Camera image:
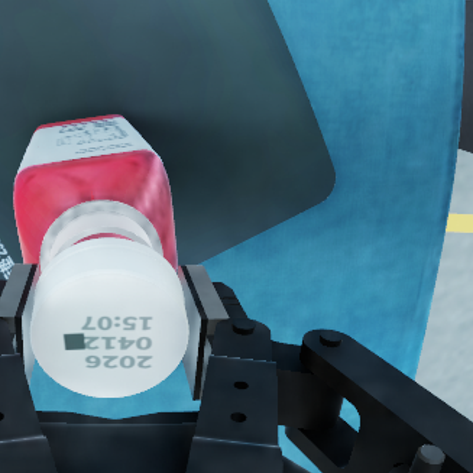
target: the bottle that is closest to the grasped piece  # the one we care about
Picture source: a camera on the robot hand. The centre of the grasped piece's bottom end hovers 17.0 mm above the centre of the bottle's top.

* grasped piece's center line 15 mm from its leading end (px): [109, 337]
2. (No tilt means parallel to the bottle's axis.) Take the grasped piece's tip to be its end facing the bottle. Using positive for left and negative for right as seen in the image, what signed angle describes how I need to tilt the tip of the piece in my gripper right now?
4°
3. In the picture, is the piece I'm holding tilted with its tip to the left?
No
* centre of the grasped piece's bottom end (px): [108, 303]
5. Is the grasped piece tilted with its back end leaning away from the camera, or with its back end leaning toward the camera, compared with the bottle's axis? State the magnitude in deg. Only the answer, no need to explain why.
away, 8°
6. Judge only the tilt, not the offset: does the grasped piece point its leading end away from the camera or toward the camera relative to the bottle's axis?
toward
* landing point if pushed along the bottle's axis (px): [105, 279]
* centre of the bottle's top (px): [105, 280]
